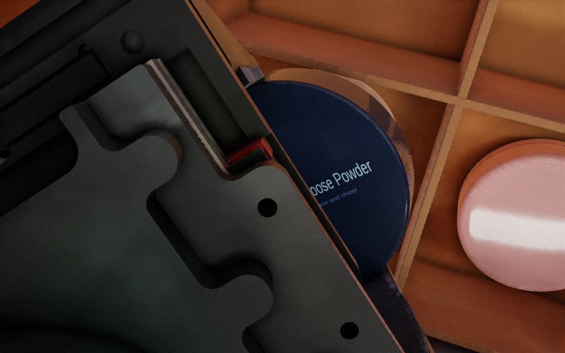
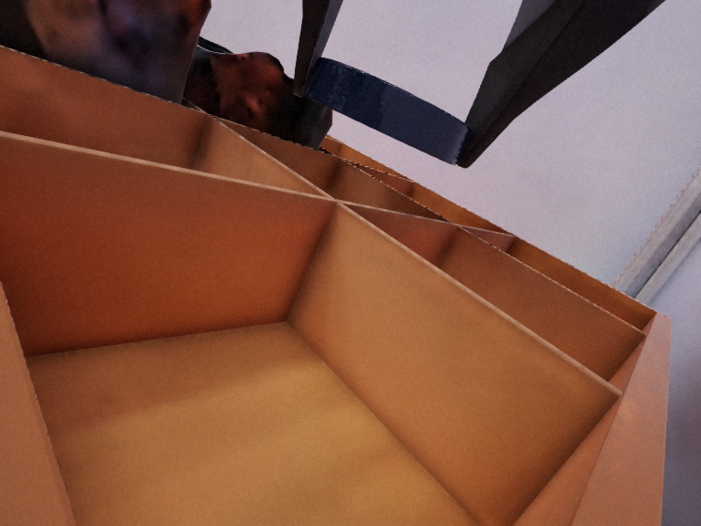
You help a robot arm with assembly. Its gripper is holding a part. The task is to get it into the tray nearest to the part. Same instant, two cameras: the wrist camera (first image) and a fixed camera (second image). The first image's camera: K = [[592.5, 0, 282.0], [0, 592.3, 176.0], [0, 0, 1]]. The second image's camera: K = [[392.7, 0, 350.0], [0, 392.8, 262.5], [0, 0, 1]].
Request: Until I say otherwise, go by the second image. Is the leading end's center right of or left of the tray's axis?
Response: right

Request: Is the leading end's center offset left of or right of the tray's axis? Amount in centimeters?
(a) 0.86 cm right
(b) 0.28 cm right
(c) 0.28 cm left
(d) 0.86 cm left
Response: a

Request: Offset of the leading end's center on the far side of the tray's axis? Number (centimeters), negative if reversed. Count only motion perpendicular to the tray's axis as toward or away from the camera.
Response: -1.32
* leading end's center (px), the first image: (302, 176)
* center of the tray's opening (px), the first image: (298, 185)
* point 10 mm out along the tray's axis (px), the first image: (290, 198)
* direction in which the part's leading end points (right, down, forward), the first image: [0.28, -0.40, 0.87]
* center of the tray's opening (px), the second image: (340, 172)
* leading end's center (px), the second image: (380, 131)
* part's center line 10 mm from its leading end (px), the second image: (391, 106)
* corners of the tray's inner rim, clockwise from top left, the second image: (213, 116), (341, 158), (454, 223), (337, 199)
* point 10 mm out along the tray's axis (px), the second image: (349, 150)
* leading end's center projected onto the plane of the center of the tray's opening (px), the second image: (356, 184)
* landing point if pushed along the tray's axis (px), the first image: (320, 148)

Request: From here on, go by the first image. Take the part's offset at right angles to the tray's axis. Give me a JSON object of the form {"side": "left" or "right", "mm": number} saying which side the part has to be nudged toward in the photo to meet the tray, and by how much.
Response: {"side": "left", "mm": 7.0}

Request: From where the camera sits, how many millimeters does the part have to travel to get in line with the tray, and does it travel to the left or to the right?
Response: 7.0 mm, to the left
